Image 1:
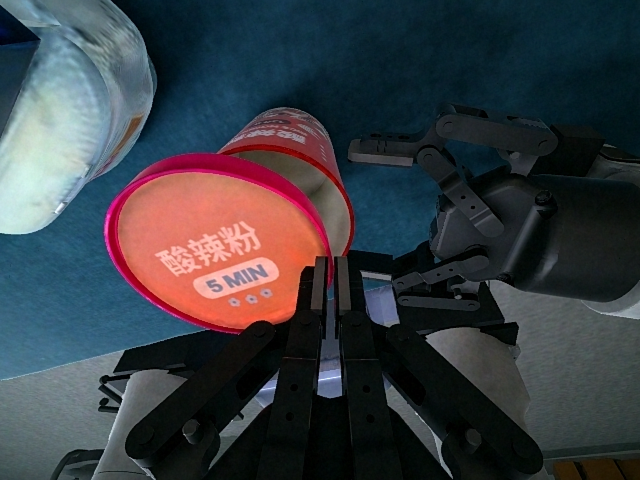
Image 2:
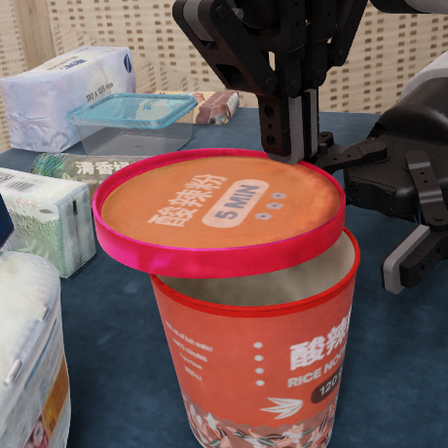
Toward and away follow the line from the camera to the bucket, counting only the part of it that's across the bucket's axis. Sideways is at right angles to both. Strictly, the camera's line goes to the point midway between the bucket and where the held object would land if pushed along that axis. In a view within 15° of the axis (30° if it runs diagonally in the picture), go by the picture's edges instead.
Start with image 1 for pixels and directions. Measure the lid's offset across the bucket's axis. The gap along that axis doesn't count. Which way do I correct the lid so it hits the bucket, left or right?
right
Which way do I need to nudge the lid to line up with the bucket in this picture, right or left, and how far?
Right, 18 mm
